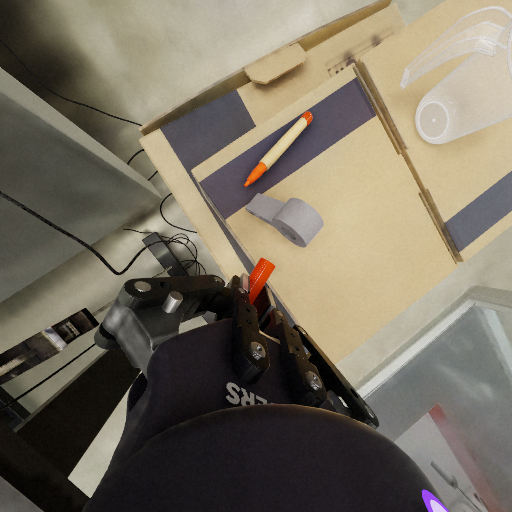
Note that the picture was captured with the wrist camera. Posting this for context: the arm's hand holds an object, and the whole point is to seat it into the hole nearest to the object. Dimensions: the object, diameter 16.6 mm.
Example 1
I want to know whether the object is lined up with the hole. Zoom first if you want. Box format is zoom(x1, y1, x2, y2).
zoom(210, 210, 310, 310)
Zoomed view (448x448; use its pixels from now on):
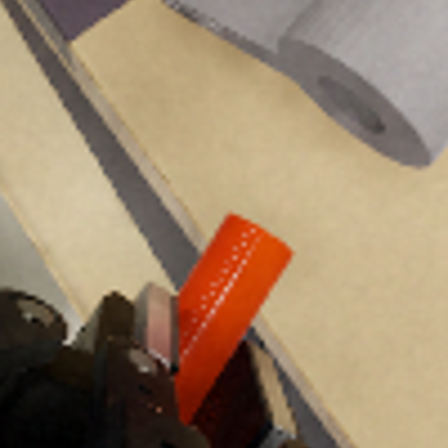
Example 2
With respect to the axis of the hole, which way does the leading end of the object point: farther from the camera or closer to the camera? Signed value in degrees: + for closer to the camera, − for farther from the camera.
-2
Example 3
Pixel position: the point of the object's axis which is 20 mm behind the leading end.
(211, 312)
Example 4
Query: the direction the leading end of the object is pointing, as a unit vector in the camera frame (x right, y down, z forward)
[0.53, -0.84, 0.09]
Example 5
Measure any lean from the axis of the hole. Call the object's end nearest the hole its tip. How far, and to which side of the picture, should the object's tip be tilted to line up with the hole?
9° to the right
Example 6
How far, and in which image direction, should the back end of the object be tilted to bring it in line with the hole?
9° to the left
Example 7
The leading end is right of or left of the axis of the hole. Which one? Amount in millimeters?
3.1 mm right
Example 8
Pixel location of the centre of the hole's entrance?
(350, 105)
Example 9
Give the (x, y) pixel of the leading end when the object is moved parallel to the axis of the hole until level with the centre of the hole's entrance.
(360, 116)
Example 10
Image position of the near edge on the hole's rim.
(358, 95)
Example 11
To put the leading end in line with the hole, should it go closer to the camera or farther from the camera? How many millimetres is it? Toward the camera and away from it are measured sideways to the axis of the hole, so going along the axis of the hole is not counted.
Unclear from this view: probably between 15.0 mm closer and 1.0 mm farther. A closer look or another angle would help.
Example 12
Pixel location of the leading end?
(261, 232)
